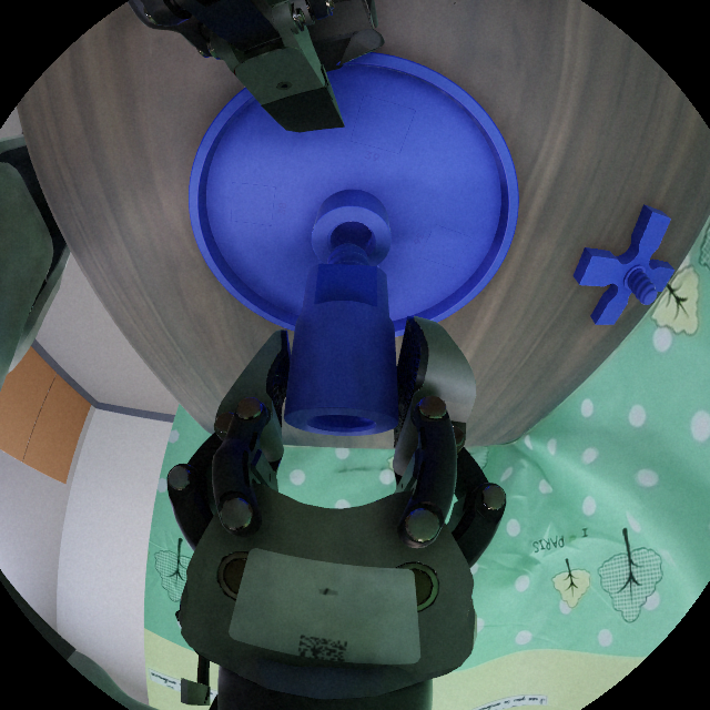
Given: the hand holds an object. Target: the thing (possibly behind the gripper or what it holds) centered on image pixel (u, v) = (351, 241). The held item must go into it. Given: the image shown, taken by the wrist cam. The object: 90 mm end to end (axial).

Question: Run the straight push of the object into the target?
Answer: Not yet. Swing the object's tail end 9 deg toward the camera, pivoting on its leading end. Shift the object 1.2 mm right and 5.1 mm toward the camera. Then guide it straight in.
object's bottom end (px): (348, 254)
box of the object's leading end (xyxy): [332, 242, 365, 266]
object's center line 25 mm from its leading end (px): (346, 289)
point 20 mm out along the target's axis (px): (350, 262)
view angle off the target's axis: 31 deg
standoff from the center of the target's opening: 5.3 mm
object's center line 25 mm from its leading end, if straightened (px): (346, 283)
